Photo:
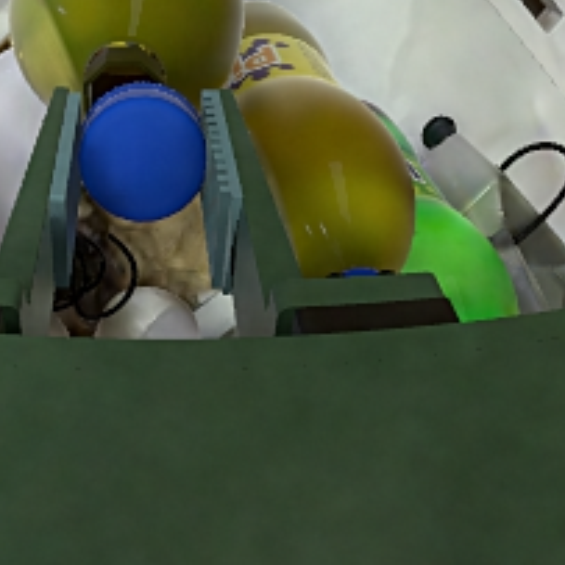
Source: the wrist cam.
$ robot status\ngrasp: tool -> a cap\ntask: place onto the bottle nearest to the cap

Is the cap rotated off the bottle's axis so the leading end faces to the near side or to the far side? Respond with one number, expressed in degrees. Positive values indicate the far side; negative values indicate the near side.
13
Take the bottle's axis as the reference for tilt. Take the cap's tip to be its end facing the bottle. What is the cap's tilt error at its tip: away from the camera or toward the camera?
The tip is off by 13° away from the camera.
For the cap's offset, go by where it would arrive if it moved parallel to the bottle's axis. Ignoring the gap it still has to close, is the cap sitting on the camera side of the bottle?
Yes
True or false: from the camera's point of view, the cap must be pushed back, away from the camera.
True
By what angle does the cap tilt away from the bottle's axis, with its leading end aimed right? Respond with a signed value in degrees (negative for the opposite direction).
0
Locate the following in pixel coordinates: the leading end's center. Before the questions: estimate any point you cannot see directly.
[142, 145]
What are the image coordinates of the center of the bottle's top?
[124, 98]
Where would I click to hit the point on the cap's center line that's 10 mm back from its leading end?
[143, 154]
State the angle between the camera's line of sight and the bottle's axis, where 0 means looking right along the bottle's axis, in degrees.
21
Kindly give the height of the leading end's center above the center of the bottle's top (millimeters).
36
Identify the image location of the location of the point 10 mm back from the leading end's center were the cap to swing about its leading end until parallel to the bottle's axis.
[143, 163]
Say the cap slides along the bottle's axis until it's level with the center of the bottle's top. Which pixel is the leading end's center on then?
[140, 94]
